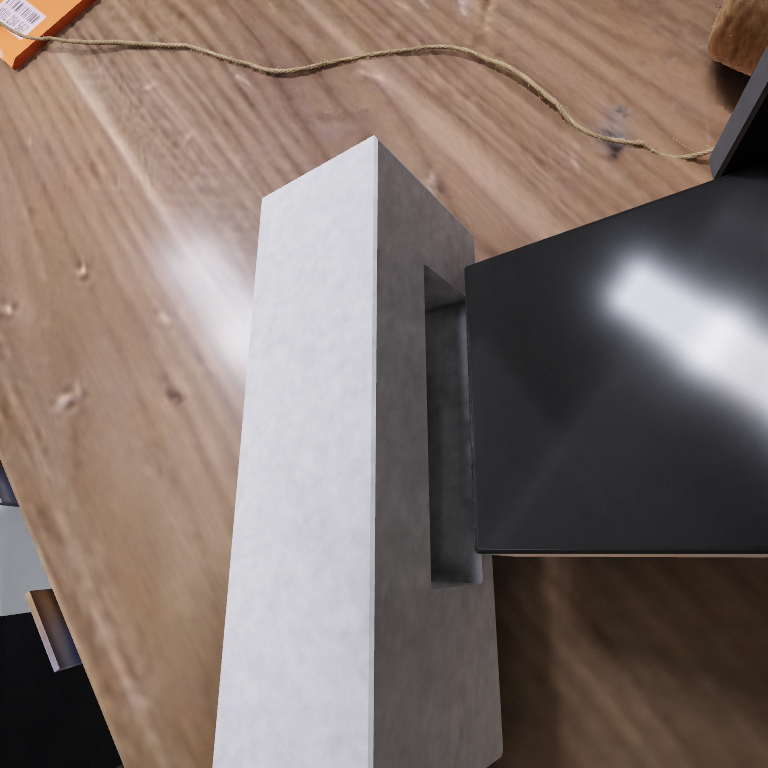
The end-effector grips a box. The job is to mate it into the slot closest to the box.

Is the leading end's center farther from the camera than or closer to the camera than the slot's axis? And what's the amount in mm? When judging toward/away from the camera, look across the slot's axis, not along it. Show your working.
Leading end at (482, 406), slot at (452, 420)
Gap along the axis ≈ 3.8 mm
Pushed straight in, it lands at (468, 409)
Its miss has a component of 17.3 px farther from the camera
Scale that way ≈ 1.92 px/mm
Offset = 17.3 / 1.92 = 9.0 mm
So: 9.0 mm farther
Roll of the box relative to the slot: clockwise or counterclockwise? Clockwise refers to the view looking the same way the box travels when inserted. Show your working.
Across its leading end, its midline runs from (477, 283) to (489, 554)
Matched to the slot, that would run from (474, 281) to (492, 555)
So it's rolled about 2° clockwise
So: clockwise
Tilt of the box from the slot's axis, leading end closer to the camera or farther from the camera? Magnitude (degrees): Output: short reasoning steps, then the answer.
If it were straight, the box would be seen about 66° from end-on
It's seen about 66° from end-on
Its rear end leans 66 - 66 = 0°
So: 0 degrees
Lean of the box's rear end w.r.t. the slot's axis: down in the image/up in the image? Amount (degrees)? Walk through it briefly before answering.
Leading end at (482, 406)
50 mm back along its center line: (729, 363)
If it were straight, that would be at (729, 365)
The difference has a component of 2.0 px up in the image
At about 5.43 px/mm, that's 2.0 / 5.43 = 0.4 mm
Its rear end leans asin(0.4 / 50) = 0° that way
So: 0 degrees
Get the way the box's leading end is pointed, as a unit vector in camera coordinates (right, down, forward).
[-0.80, 0.18, 0.56]
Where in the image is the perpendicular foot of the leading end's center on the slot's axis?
(467, 418)
